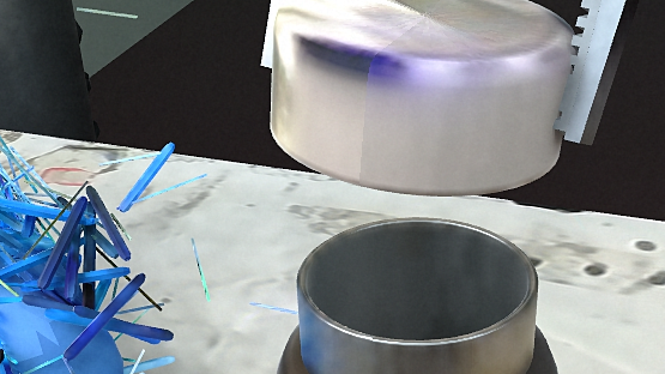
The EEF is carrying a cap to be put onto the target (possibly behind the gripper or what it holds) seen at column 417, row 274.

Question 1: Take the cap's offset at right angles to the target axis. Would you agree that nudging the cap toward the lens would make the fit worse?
No
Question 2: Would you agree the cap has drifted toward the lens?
No
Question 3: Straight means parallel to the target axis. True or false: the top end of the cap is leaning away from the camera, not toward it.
True
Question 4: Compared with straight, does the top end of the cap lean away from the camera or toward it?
away
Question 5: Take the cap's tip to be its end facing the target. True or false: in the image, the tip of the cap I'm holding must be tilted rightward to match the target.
True
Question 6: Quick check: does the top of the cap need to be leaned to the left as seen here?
Yes.
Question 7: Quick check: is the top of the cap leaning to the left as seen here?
No.
